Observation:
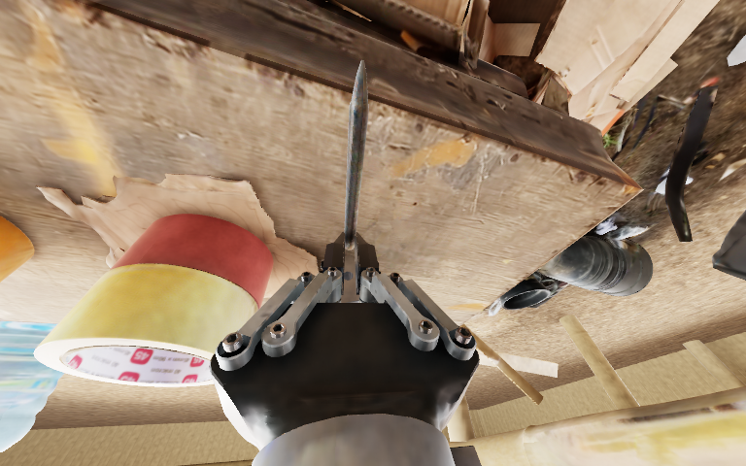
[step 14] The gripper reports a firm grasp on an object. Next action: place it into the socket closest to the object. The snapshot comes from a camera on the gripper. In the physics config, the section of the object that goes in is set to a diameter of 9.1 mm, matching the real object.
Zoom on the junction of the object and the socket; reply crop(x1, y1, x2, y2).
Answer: crop(310, 180, 410, 280)
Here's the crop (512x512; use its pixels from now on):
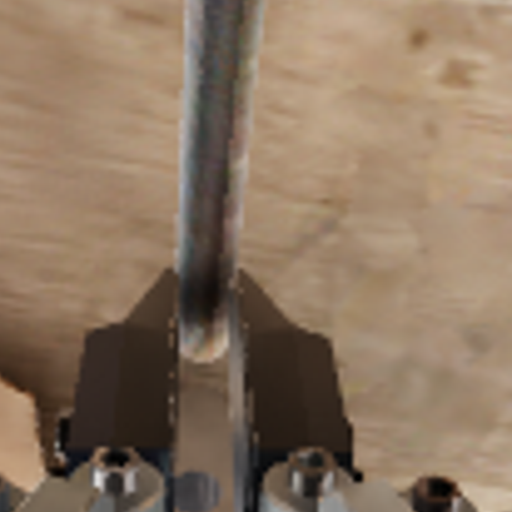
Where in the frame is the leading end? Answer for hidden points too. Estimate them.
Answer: [201, 343]
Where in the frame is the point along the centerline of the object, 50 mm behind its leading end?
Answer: [217, 132]
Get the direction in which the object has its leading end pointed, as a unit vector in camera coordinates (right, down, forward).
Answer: [-0.12, 0.61, 0.79]
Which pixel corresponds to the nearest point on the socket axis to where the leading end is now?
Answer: [205, 368]
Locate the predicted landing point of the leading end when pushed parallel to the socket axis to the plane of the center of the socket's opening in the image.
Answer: [191, 468]
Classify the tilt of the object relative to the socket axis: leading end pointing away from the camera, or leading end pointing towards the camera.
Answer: away
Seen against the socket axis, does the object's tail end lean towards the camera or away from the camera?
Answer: towards
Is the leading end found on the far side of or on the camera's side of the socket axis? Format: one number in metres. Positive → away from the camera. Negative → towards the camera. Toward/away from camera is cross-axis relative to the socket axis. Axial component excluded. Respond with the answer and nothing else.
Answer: 0.005
